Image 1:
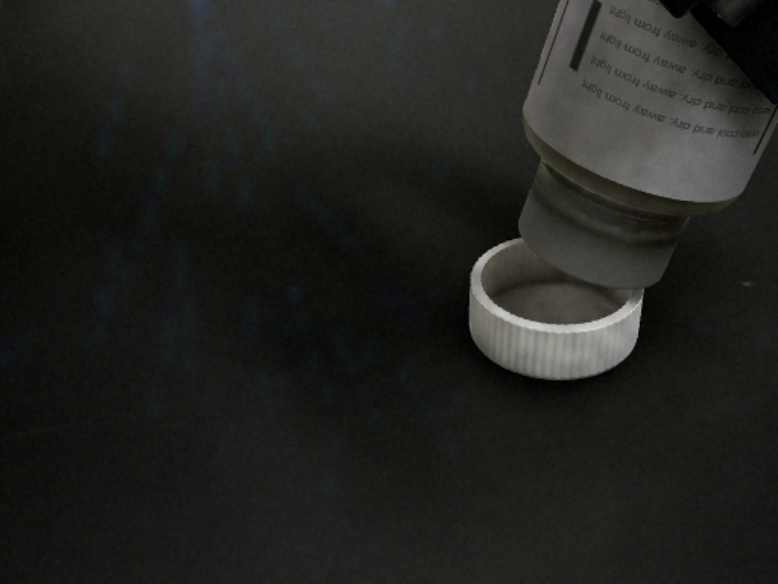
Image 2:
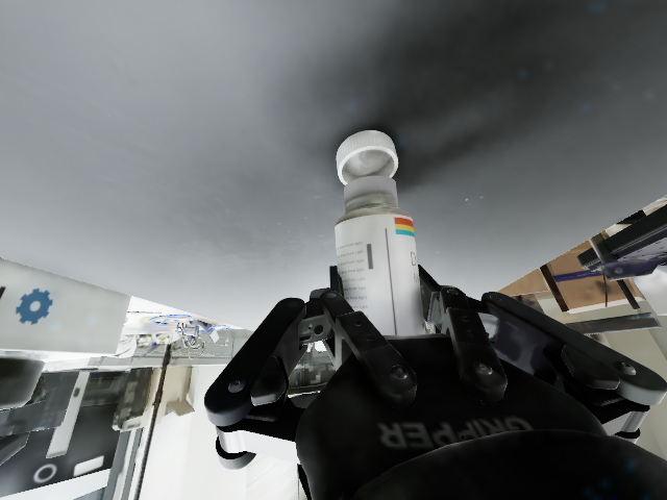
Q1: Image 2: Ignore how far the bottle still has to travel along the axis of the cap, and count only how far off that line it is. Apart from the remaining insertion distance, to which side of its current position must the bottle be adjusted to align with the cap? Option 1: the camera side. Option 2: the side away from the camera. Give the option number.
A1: 1
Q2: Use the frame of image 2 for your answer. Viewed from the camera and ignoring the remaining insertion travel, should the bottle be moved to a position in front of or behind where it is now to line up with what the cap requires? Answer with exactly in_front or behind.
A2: in_front
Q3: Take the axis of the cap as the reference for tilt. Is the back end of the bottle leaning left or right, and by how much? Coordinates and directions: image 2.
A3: Left, 5°
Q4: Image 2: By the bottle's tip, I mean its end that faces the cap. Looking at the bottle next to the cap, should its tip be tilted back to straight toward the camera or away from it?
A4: Its tip should be tilted back away from the camera.
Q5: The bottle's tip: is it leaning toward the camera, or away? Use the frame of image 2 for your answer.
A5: toward
